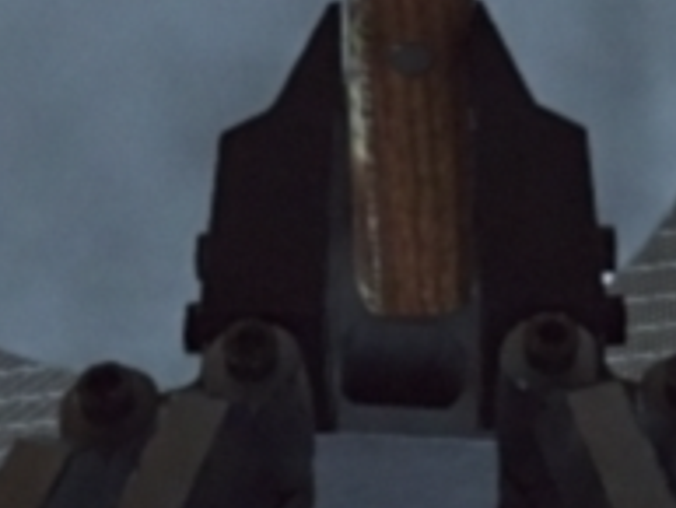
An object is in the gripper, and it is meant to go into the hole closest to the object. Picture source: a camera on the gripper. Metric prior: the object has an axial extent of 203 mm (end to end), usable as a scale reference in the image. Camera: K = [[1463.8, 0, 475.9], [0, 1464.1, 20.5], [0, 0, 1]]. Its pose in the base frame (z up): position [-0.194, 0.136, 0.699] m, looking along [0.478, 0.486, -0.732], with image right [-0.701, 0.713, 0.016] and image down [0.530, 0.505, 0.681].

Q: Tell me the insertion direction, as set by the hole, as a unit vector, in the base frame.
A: [0.80, 0.60, 0.00]
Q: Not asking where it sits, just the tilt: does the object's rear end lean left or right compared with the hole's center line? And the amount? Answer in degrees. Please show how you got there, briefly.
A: Leading end at (416, 288)
50 mm back along its center line: (412, 92)
If it were straight, that would be at (454, 74)
The difference has a component of 38.0 px left
At about 7.14 px/mm, that's 38.0 / 7.14 = 5.3 mm
Its rear end leans asin(5.3 / 50) = 6° that way, so its leading end points right
Answer: 6° left
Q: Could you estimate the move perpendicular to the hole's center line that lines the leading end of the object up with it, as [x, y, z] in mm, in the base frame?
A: [-0.1, 0.1, -3.4]
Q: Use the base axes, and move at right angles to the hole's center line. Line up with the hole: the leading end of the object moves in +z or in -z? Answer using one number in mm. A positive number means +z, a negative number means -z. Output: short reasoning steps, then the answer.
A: Move right ≈ -0.3 mm, along [-0.59, 0.80, 0.13]
Move away from the camera ≈ 3.3 mm, along [-0.08, 0.10, -0.99]
z: -0.3 × 0.13 + 3.3 × -0.99 = -3.3 mm
Answer: -3.3
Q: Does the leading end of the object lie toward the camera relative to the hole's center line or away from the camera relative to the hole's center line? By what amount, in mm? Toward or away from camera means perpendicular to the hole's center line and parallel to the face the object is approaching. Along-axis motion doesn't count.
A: 3.3 mm toward
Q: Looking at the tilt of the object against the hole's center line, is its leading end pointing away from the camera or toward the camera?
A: away
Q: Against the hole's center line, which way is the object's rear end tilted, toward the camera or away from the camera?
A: toward
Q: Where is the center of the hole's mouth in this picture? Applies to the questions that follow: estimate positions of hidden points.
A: (400, 365)
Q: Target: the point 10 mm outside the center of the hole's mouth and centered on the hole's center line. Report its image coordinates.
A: (406, 332)
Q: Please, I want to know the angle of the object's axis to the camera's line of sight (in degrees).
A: 33
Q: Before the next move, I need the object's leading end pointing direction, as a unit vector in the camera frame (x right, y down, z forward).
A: [-0.02, 0.68, 0.73]
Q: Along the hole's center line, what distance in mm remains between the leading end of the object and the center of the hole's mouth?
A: 27.2 mm
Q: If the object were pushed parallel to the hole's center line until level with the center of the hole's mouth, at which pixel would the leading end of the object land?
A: (399, 381)
